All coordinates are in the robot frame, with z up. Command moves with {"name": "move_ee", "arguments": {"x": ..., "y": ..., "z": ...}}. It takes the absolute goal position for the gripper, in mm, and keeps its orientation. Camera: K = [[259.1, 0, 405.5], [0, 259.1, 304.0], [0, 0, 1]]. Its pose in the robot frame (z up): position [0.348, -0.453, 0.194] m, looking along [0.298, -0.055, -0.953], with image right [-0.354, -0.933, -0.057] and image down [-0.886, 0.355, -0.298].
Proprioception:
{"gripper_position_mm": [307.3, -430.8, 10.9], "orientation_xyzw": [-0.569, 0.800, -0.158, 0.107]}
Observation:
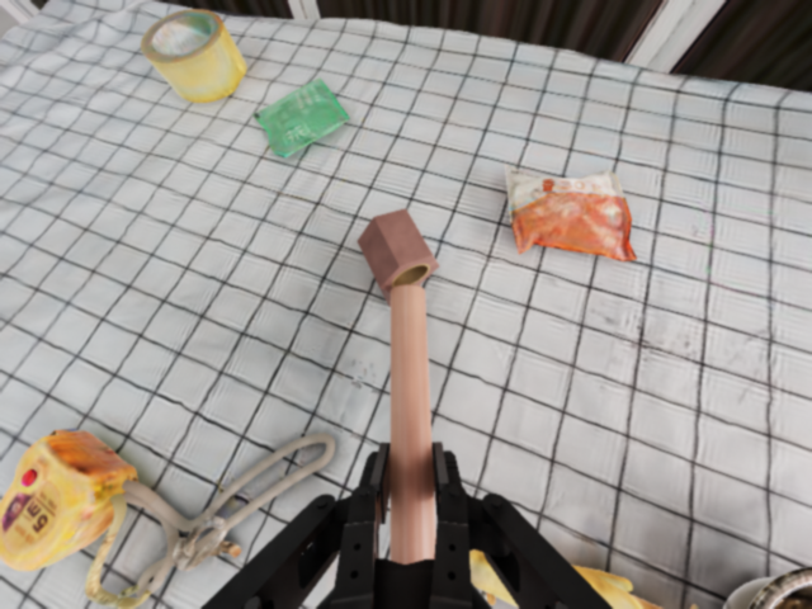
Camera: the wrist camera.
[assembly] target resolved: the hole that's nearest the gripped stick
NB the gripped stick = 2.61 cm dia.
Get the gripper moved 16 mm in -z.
{"name": "move_ee", "arguments": {"x": 307.3, "y": -430.8, "z": -5.1}}
